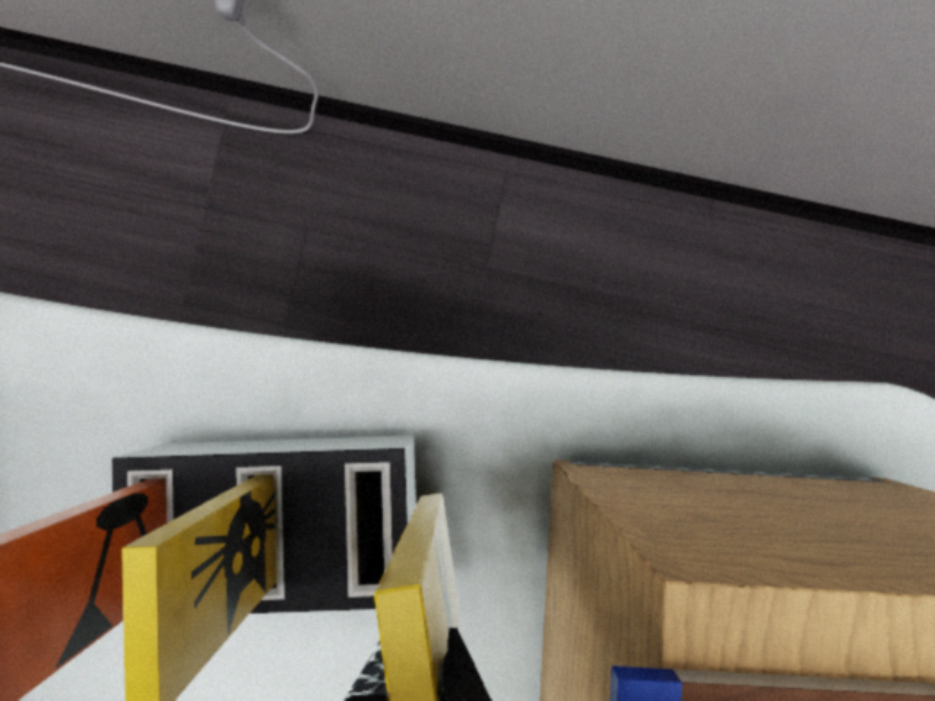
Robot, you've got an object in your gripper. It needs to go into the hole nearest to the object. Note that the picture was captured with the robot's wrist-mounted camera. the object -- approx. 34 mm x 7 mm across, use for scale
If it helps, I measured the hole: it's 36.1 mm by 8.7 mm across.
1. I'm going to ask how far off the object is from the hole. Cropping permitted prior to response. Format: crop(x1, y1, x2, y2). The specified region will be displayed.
crop(170, 291, 580, 701)
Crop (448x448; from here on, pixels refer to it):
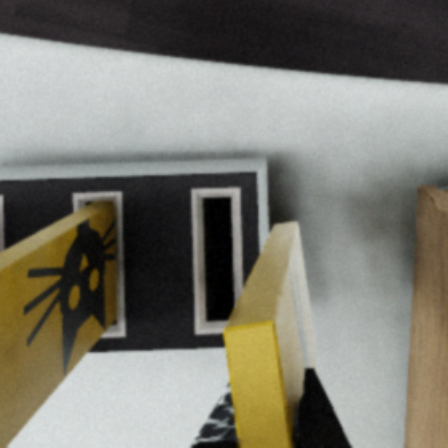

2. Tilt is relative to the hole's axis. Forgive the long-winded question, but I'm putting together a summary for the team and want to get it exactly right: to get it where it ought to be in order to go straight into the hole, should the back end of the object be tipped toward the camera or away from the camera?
Away

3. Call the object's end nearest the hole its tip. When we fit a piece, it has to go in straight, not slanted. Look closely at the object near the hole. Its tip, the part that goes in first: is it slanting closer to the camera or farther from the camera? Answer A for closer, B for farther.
B

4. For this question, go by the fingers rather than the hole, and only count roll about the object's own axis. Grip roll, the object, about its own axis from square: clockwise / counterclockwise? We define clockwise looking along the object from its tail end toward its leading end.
Counterclockwise

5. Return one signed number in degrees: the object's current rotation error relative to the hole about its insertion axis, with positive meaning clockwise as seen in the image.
-6.9
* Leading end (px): (294, 284)
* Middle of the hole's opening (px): (217, 260)
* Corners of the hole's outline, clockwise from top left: (197, 195), (234, 194), (238, 326), (201, 327)
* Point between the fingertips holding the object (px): (280, 400)
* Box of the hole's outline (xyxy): [197, 194, 238, 327]
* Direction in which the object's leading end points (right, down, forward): [-0.01, 0.10, 0.99]
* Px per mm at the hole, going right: 3.5
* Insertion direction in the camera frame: [-0.01, 0.02, 1.00]
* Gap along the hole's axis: 6 mm
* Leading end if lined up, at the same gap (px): (214, 267)
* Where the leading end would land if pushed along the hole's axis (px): (295, 277)
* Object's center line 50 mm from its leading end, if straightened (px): (283, 368)
